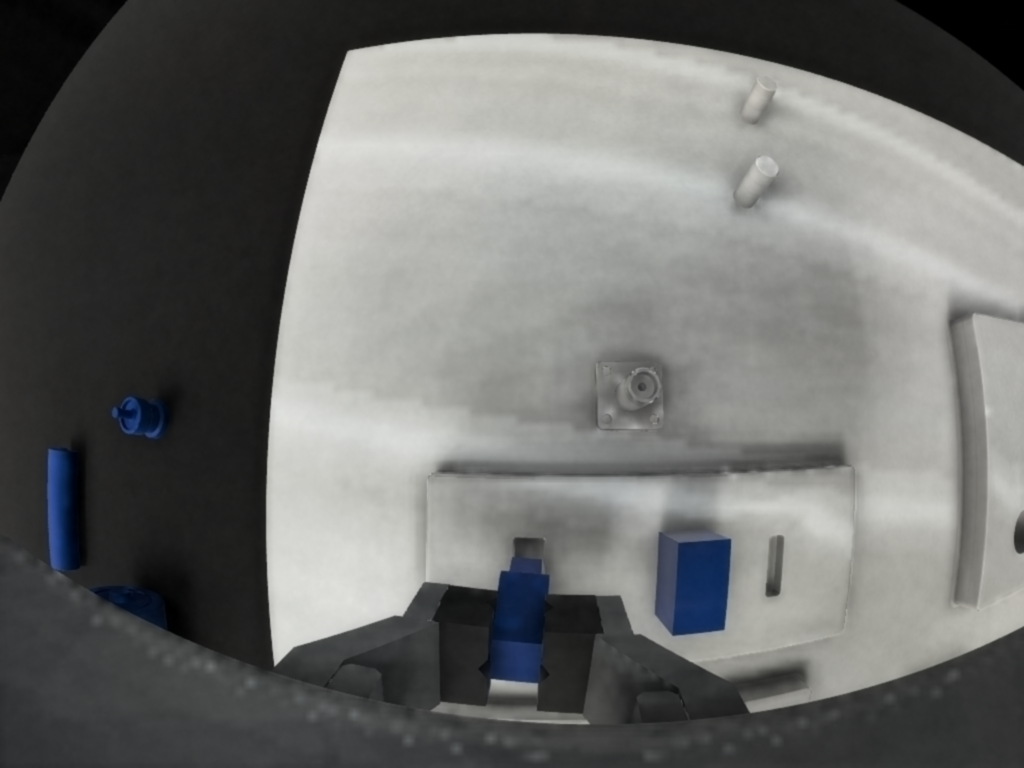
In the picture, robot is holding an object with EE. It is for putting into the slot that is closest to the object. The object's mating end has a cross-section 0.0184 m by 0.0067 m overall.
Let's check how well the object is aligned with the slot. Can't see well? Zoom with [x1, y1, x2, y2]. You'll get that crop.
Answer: [410, 490, 640, 720]
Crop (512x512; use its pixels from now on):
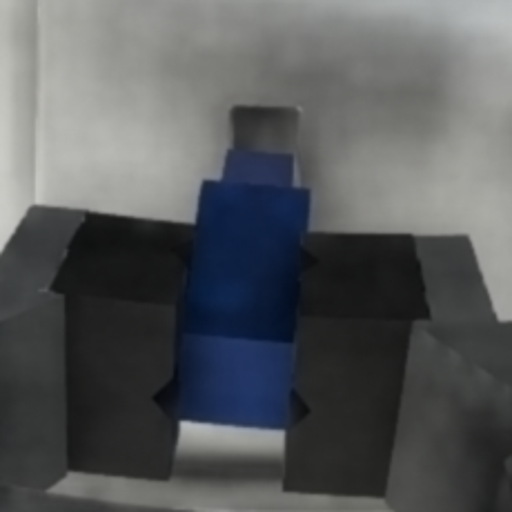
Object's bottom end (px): [254, 230]
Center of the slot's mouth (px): [263, 194]
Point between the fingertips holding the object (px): [246, 286]
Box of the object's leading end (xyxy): [215, 148, 295, 304]
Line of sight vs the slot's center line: 14 degrees

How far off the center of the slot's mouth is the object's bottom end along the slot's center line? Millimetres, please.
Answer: Hard to tell from nearly end-on: about 4 to 16 mm. A side view would help.
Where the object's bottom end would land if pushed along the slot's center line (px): [255, 215]
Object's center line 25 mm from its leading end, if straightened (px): [247, 316]

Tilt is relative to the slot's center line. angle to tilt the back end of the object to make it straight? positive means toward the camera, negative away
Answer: +15°

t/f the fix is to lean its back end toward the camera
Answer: true

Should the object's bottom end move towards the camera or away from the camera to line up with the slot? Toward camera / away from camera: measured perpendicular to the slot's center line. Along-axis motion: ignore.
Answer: Towards

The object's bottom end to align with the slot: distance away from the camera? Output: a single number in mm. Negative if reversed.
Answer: -2.5

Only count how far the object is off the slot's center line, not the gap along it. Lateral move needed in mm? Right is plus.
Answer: 0.8 mm

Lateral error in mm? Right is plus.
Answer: -0.8 mm

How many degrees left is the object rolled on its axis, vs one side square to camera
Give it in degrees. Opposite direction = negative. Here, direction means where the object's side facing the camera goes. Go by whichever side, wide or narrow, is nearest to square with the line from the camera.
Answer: 1

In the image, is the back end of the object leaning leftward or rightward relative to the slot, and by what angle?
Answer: Leftward, 2°

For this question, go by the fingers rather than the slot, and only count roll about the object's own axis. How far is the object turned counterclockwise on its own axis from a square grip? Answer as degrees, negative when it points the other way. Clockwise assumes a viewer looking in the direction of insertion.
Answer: -1

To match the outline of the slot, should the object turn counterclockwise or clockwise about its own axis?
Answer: Counterclockwise
